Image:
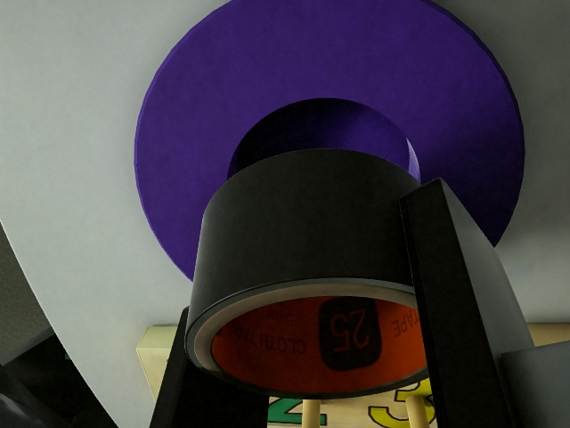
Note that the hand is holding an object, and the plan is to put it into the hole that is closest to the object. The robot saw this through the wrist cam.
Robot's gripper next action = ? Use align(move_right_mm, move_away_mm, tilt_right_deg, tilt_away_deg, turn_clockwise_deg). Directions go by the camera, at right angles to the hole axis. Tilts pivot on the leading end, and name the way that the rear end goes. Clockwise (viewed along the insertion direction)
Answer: align(1.1, 0.7, -4, -19, 0)
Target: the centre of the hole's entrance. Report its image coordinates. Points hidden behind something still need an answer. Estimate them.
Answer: [321, 194]
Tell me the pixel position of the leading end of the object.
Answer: [315, 234]
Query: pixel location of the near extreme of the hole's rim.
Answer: [324, 96]
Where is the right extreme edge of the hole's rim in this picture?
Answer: [420, 196]
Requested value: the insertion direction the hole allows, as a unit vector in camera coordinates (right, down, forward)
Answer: [0.08, -0.50, 0.86]
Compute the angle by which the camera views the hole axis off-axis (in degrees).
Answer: 27°
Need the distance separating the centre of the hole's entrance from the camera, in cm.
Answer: 10.4 cm
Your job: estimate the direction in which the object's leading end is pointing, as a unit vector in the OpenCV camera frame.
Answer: [0.00, -0.75, 0.66]
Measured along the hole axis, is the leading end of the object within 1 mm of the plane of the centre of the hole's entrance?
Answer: no
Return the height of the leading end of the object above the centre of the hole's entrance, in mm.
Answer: 20 mm
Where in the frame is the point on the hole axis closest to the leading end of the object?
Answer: [320, 237]
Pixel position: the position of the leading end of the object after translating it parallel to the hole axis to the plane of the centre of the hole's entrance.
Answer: [316, 191]
